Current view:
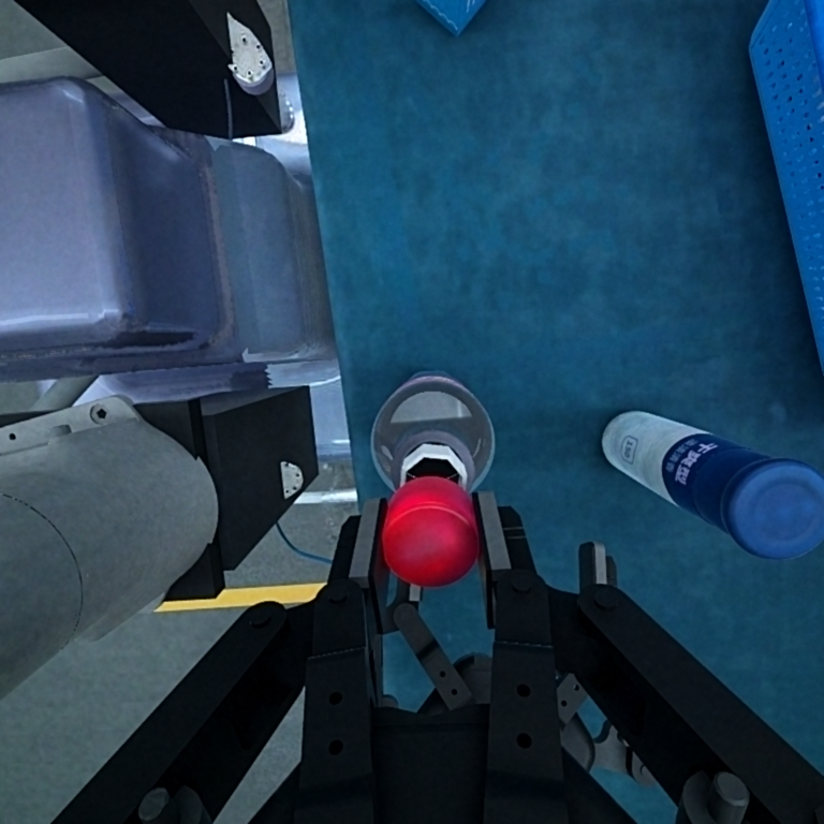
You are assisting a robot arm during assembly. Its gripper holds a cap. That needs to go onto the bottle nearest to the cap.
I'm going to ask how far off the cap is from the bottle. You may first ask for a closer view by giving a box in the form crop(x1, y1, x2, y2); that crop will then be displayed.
crop(320, 390, 530, 600)
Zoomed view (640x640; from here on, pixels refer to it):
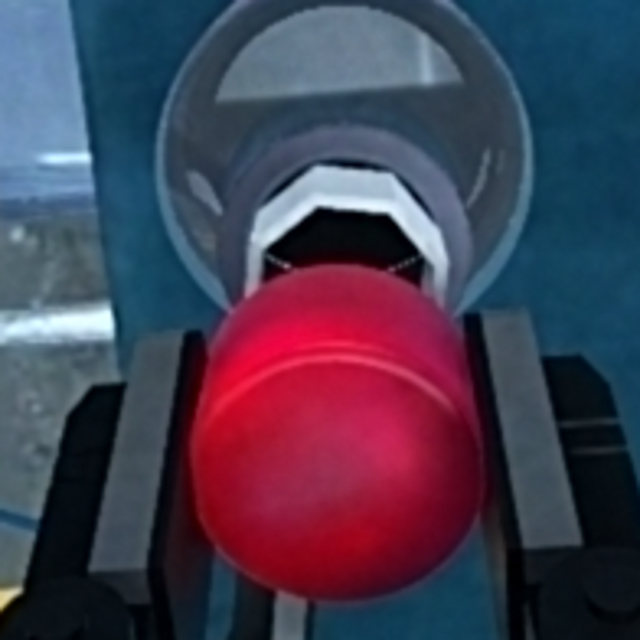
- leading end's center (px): (339, 389)
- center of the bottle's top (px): (344, 293)
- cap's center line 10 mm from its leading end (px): (337, 434)
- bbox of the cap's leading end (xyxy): [205, 264, 474, 508]
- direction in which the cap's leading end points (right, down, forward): [0.05, -0.26, 0.96]
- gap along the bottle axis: 6.9 mm
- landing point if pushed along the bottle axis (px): (339, 368)
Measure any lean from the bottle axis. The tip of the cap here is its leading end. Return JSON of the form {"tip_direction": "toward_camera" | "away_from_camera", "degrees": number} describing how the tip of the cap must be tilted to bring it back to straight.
{"tip_direction": "away_from_camera", "degrees": 7.7}
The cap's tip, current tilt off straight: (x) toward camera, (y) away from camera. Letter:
x
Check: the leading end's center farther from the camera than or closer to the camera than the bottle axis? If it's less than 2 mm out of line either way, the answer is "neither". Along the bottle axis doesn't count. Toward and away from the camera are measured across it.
farther
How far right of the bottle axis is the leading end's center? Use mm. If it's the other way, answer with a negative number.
-0.6
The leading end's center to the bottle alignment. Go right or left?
right
